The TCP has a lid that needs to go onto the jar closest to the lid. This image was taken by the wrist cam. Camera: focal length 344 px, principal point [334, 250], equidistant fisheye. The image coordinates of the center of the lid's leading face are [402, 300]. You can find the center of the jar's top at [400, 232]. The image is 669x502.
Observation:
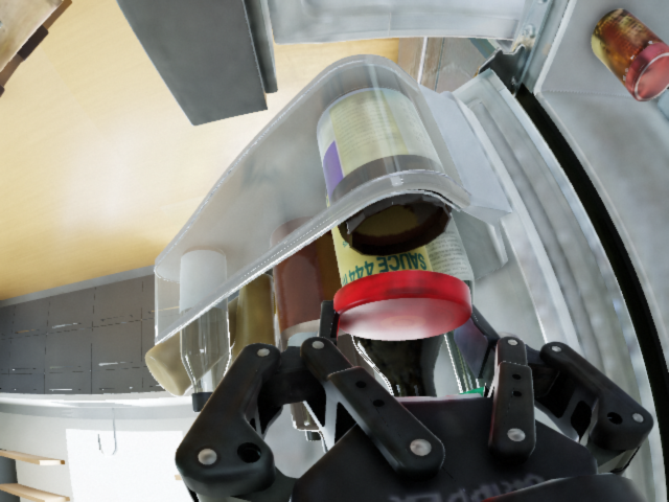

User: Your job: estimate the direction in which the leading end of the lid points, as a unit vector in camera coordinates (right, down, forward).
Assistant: [0.03, -0.86, 0.50]

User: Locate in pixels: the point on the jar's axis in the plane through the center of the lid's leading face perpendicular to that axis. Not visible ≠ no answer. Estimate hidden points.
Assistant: [420, 300]

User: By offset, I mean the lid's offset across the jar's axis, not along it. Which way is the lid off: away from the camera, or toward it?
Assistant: toward

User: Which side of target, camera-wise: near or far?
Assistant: Near.

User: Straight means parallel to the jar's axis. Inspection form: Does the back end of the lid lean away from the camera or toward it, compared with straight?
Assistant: The back end leans 7° toward the camera.

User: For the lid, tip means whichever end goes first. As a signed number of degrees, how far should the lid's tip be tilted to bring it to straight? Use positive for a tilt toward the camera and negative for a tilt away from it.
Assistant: +7°

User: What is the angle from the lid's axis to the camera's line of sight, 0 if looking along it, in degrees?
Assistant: 68

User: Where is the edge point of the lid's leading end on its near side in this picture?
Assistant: [393, 270]

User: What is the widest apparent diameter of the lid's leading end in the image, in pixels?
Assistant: 136

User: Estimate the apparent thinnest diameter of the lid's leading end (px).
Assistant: 52

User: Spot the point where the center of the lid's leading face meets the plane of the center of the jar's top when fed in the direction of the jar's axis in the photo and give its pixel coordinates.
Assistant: [383, 229]

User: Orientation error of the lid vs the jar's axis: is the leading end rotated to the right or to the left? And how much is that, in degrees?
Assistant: 10° right

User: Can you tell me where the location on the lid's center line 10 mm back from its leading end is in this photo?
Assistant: [403, 320]

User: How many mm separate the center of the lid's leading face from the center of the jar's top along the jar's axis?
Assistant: 38.9 mm
